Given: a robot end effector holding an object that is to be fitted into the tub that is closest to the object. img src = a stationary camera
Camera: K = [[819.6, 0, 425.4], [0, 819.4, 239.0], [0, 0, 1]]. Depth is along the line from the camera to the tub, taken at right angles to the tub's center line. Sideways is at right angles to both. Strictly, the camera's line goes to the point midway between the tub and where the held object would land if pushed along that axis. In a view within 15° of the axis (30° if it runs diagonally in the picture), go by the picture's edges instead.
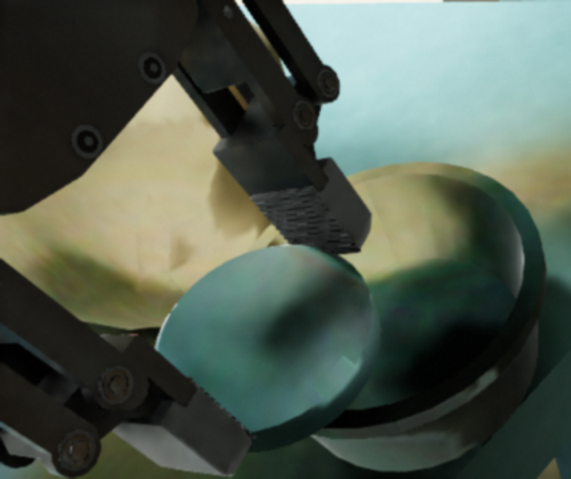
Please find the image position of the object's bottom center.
(277, 356)

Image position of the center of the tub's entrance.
(376, 278)

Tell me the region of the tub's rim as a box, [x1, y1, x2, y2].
[238, 174, 523, 409]

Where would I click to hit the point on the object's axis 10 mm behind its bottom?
(259, 327)

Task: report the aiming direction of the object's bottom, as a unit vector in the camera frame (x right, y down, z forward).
[0.21, 0.66, 0.72]

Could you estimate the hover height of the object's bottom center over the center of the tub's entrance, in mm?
4.1 mm

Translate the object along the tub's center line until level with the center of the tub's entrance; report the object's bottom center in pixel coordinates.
(285, 367)

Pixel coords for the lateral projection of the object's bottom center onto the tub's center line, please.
(370, 266)

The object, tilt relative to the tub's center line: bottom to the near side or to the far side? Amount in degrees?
far side, 1°

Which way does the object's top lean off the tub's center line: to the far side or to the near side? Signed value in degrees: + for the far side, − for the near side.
-1

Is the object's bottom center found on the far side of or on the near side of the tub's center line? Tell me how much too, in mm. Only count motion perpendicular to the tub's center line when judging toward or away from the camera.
near side, 8.6 mm

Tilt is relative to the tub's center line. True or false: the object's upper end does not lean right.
false

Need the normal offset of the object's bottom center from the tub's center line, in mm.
27.0 mm
